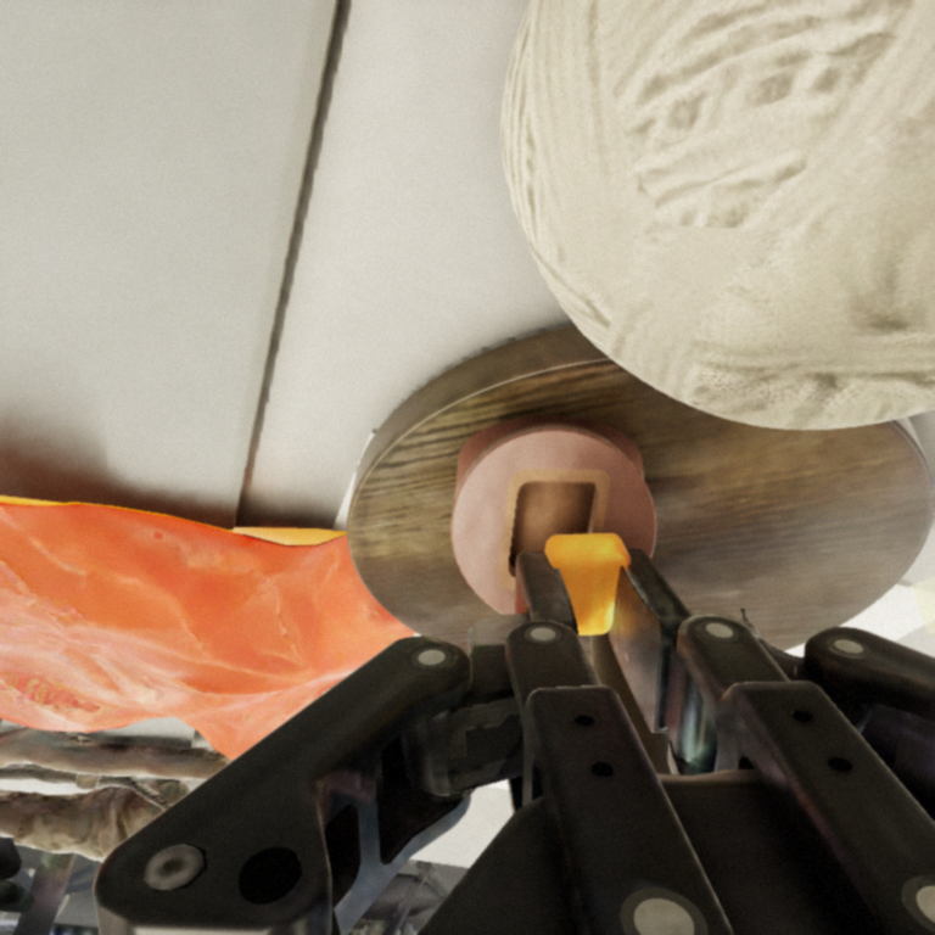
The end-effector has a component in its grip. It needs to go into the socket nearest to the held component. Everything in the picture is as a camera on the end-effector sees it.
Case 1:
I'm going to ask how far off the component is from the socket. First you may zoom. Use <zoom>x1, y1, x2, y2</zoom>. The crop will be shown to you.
<zoom>440, 460, 700, 720</zoom>
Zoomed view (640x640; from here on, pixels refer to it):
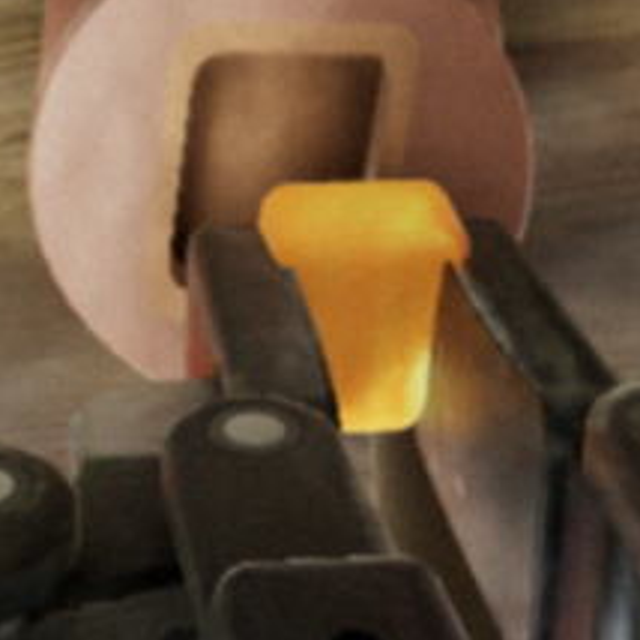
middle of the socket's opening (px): (279, 174)
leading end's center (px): (335, 267)
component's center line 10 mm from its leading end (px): (354, 337)
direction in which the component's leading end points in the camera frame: [-0.04, -0.48, 0.88]
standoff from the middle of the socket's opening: 8 mm
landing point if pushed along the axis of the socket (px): (327, 240)
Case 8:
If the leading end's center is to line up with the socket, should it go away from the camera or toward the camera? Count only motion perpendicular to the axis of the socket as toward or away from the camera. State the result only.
toward
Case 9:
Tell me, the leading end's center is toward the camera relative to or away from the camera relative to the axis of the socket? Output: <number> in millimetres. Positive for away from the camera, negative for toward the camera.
+7
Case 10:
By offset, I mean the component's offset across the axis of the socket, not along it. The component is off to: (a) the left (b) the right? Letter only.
b
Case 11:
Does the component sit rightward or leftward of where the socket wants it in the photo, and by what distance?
Rightward, 3 mm
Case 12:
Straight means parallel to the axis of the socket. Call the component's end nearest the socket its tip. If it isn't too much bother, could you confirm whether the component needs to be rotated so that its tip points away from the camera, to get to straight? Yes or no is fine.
Yes
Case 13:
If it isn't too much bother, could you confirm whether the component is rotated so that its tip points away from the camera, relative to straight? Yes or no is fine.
No
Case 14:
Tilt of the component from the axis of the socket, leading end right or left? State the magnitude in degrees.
left, 0.2°
